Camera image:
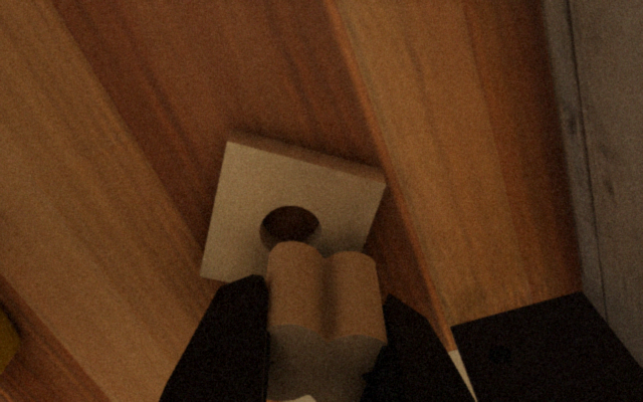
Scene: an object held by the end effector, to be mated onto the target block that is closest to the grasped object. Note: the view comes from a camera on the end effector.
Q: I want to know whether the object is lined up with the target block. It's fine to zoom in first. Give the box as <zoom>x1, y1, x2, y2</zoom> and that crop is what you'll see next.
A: <zoom>110, 12, 500, 402</zoom>
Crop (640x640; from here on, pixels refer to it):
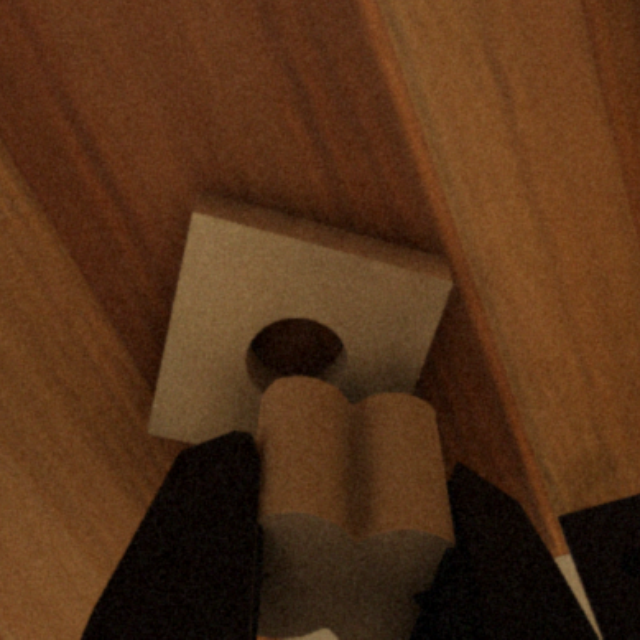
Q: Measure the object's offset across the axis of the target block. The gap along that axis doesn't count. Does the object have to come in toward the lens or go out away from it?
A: in
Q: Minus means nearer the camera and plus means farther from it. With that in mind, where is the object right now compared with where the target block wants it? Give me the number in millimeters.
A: +6 mm
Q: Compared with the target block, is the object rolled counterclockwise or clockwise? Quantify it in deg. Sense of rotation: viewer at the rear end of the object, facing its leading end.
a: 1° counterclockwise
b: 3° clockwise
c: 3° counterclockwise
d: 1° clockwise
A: c
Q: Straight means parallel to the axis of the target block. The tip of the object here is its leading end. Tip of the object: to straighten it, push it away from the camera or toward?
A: Away
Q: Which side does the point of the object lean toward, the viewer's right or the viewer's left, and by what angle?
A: The viewer's right, 2°
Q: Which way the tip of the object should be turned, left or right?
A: It should be turned to the left.
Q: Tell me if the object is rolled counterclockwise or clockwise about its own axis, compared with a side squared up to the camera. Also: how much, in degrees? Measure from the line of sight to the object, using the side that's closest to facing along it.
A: 13° clockwise
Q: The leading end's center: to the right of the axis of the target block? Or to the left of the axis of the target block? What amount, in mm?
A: 7 mm right
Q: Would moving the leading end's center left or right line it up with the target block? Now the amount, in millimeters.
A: 7 mm left
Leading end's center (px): [339, 446]
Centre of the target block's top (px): [294, 362]
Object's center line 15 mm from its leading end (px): [339, 520]
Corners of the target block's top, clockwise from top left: [191, 211], [459, 277], [378, 486], [143, 440]
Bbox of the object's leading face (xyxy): [240, 368, 445, 513]
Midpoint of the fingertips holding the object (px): [338, 512]
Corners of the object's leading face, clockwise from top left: [267, 368], [445, 399], [401, 513], [240, 488]
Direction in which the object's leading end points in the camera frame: [-0.01, -0.55, 0.84]
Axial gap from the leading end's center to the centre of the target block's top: 15 mm
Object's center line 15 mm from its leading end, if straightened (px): [342, 513]
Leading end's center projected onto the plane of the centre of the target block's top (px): [336, 389]
